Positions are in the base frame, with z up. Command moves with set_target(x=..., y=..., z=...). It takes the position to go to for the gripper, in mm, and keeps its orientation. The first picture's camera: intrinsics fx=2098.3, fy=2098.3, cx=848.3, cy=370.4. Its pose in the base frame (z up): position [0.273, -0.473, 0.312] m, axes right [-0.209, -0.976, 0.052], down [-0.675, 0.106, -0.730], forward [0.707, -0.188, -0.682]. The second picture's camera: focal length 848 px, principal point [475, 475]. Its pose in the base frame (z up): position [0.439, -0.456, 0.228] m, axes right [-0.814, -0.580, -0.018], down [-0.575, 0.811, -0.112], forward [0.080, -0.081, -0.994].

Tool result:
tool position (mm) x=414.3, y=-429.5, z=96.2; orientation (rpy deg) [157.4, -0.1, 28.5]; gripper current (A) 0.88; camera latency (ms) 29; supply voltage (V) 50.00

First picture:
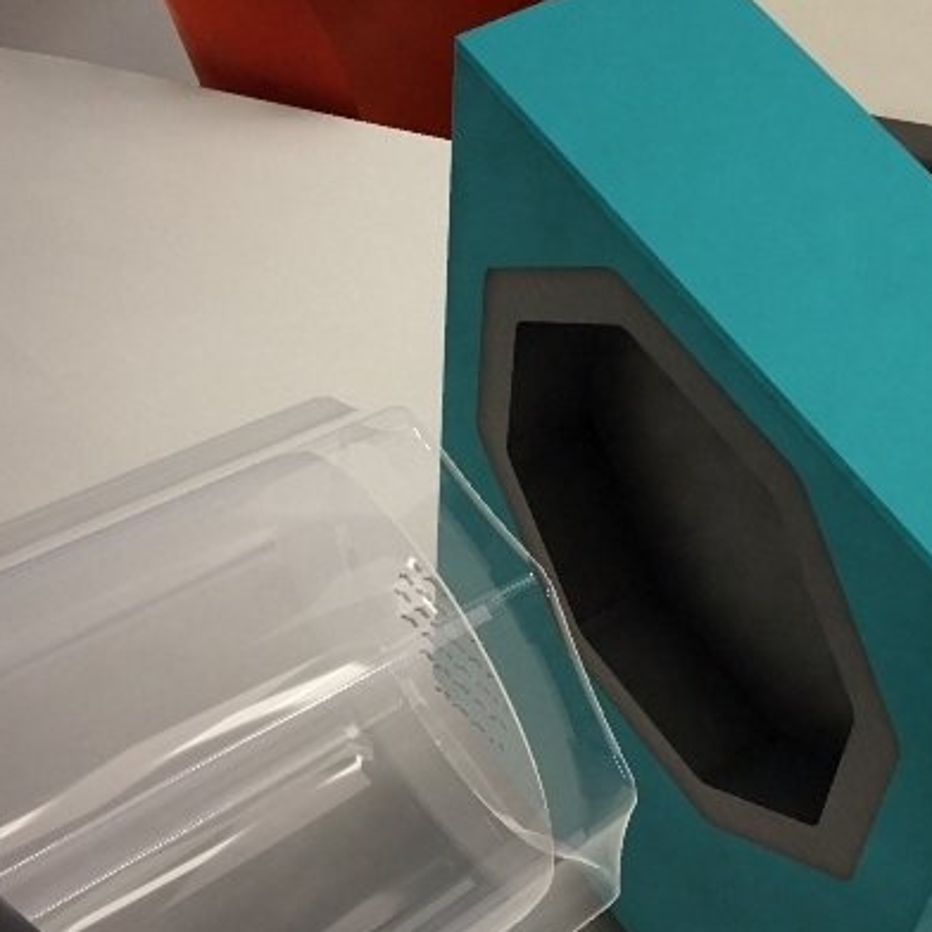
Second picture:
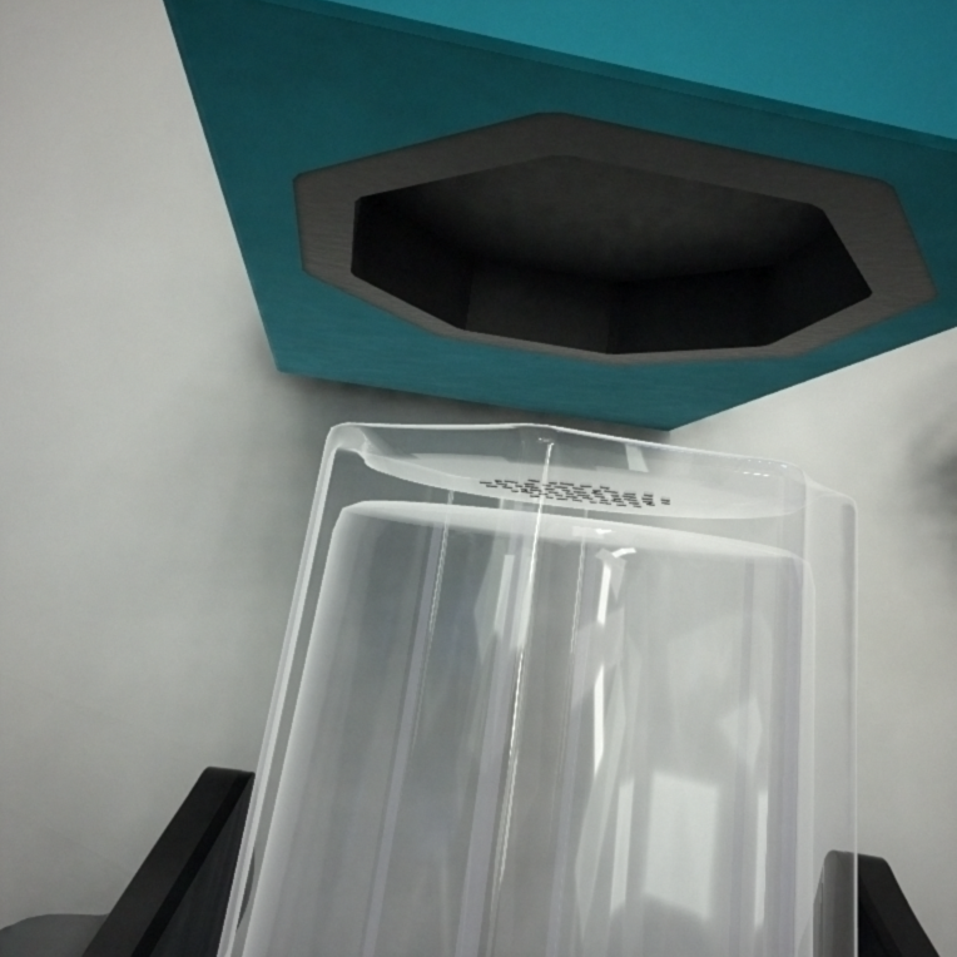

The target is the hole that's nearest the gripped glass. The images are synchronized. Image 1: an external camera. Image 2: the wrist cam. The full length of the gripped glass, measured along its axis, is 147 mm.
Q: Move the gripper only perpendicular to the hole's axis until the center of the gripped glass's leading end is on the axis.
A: set_target(x=414.2, y=-429.6, z=89.0)
